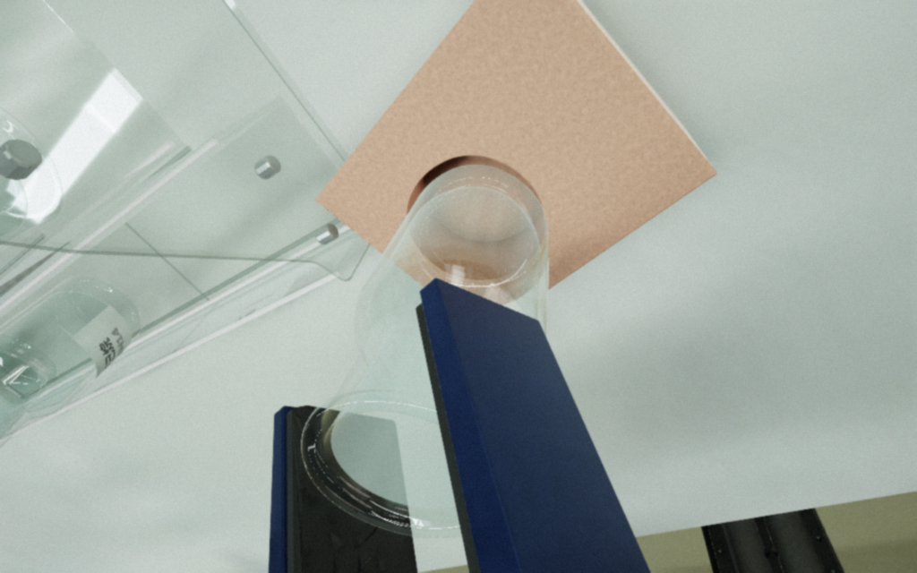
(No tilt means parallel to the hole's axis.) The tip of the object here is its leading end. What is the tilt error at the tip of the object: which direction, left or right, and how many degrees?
Right, 2°
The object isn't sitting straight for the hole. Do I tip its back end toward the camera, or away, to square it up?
Away
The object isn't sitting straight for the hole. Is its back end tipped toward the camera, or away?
Toward
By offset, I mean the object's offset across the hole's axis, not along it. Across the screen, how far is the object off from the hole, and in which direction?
1.9 mm to the right
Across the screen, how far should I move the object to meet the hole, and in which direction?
1.9 mm to the left
